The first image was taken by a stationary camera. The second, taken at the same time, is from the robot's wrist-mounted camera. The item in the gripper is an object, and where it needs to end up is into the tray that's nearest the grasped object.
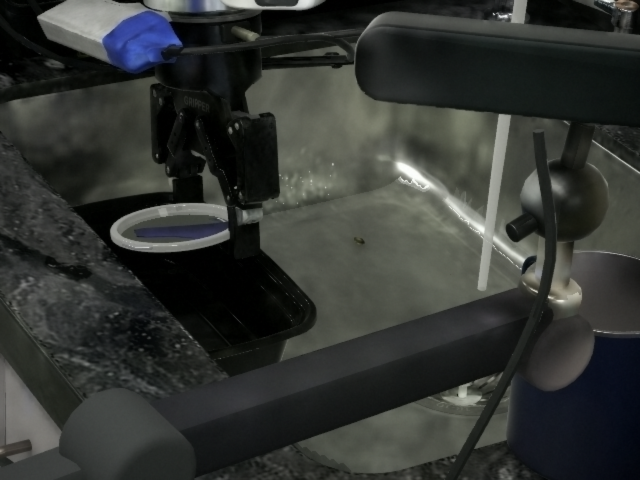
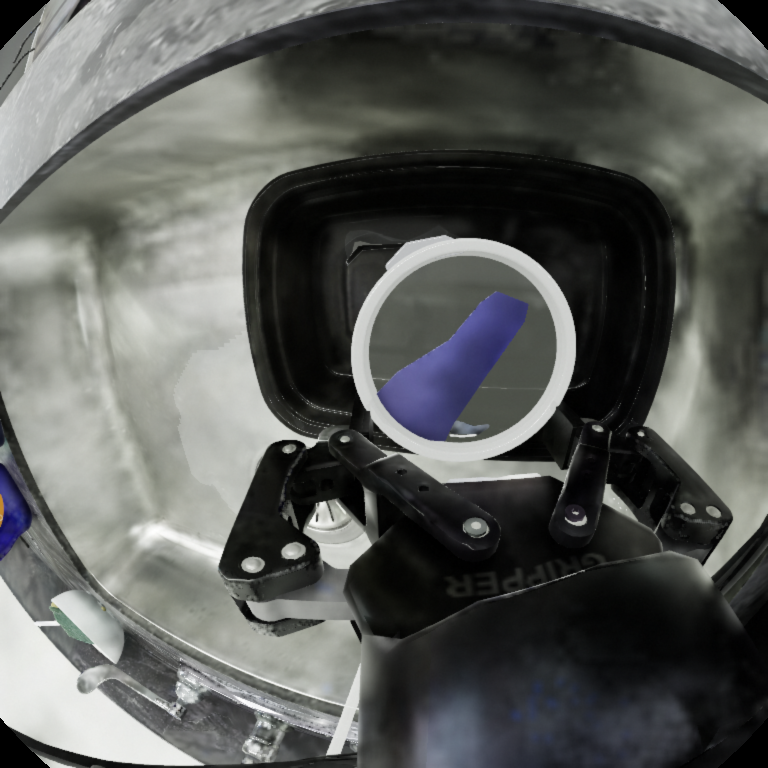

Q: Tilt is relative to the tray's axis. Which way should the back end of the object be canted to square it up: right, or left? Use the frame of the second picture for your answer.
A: It should be canted left.
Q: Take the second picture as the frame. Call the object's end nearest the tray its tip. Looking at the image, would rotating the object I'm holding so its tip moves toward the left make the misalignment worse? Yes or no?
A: Yes
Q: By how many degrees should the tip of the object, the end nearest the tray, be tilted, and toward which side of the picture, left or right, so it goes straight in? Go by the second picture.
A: 12.2° to the right
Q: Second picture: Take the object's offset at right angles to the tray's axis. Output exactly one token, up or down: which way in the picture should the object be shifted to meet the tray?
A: up
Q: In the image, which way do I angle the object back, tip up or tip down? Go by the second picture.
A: Tip up
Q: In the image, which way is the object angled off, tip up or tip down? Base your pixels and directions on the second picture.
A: Tip down
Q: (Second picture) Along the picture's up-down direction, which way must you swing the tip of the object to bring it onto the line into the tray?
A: Upward
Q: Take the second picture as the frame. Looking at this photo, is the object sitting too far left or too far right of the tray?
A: It's sitting too far right.
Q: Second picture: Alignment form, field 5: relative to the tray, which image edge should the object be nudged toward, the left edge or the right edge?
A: Left edge
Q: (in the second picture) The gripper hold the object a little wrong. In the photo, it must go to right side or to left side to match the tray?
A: Left side
